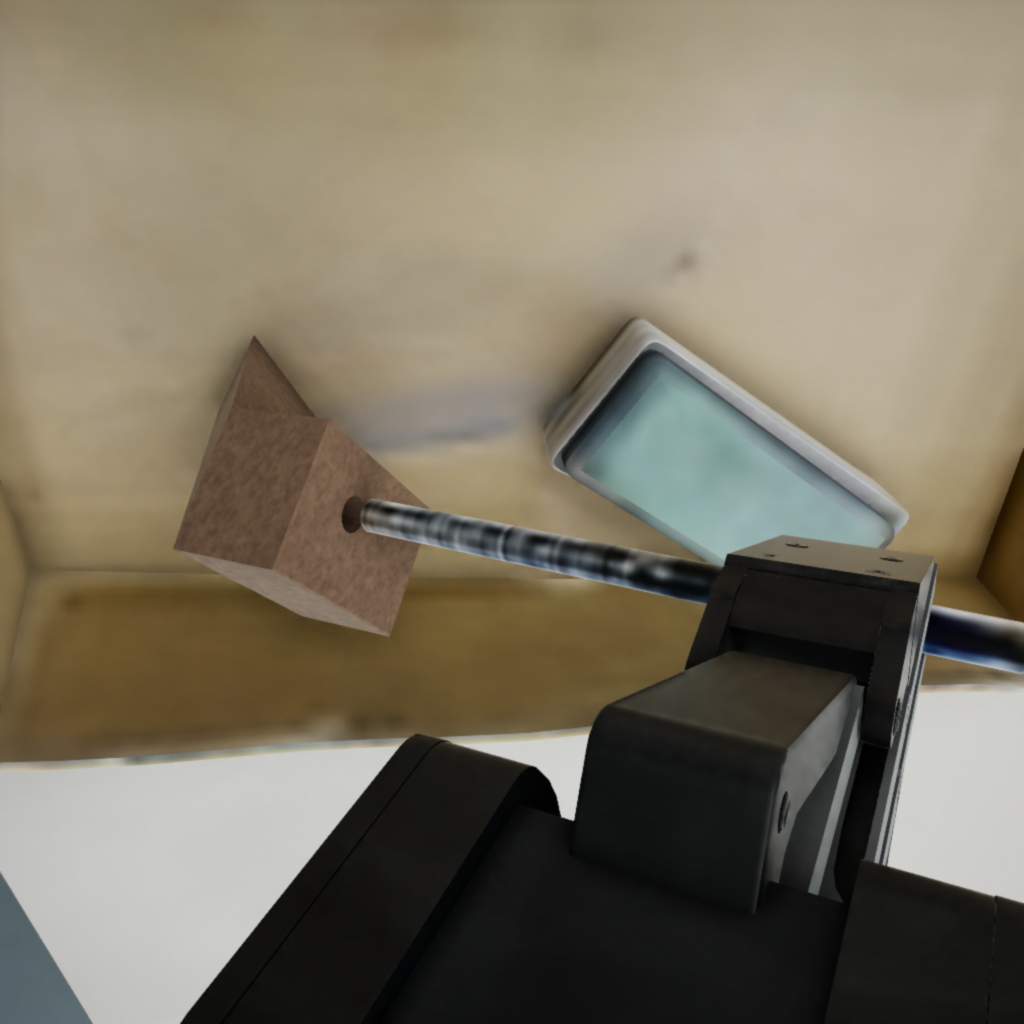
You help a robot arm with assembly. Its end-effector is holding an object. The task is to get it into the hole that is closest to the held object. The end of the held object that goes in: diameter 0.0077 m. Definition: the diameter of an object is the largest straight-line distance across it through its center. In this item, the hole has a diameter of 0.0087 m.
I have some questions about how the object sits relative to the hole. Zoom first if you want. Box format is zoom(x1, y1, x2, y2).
zoom(330, 420, 530, 620)
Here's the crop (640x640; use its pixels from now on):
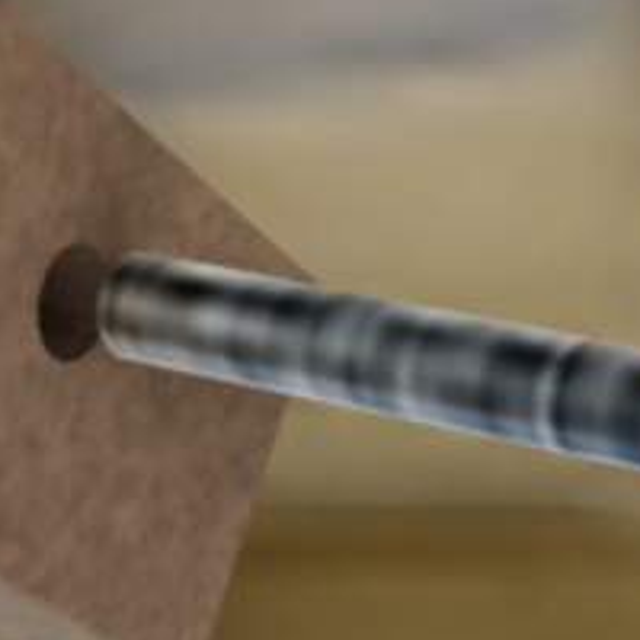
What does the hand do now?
Swing the object's rear end 4° farther from the camera, pivoting on its leading end. Shift the object 1 mm down in the image and 2 mm closer to the camera. Then guide it straight in.
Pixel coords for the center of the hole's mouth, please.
[74, 302]
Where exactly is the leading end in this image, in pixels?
[122, 302]
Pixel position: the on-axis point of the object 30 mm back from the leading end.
[471, 373]
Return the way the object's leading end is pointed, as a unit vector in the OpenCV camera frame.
[-0.86, -0.16, 0.49]
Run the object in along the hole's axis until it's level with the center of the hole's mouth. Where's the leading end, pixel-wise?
[87, 296]
